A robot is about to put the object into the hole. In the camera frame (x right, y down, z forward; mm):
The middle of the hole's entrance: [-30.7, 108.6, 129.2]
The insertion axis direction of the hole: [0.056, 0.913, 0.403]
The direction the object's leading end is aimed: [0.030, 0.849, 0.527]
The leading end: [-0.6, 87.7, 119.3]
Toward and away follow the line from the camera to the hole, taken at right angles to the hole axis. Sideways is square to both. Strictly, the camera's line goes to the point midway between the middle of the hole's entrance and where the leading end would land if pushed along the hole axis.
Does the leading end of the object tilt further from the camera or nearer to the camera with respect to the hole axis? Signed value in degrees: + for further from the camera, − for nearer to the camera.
+8

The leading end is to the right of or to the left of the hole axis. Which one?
Right

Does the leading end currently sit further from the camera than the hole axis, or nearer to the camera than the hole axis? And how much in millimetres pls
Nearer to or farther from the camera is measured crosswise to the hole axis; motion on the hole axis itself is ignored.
Nearer, 10.0 mm
